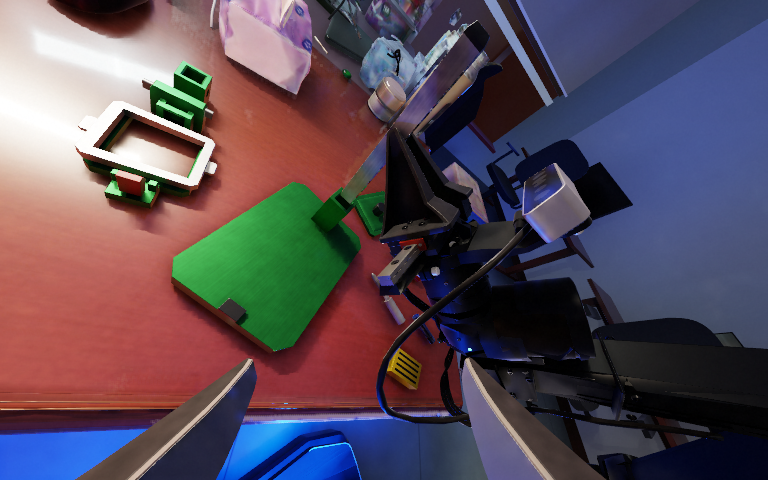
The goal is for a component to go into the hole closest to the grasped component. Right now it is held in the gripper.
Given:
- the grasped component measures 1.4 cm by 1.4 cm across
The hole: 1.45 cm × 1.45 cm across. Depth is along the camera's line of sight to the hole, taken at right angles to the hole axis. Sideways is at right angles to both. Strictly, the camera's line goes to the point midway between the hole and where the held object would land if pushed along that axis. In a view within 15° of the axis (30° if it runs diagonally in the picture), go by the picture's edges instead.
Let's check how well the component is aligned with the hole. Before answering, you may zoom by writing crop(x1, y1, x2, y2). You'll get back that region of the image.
crop(310, 140, 410, 240)
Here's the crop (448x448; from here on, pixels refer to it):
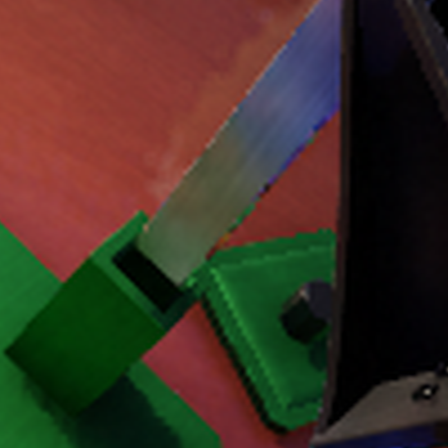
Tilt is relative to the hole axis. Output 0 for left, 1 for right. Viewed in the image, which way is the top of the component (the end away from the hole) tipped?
0
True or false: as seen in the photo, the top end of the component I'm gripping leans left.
True
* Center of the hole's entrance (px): (154, 269)
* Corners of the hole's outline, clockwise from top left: (112, 260), (146, 229), (194, 278), (162, 310)
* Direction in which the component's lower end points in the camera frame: [-0.59, 0.47, 0.66]
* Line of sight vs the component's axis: 50°
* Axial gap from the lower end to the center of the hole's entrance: 7.0 mm
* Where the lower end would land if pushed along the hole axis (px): (153, 271)
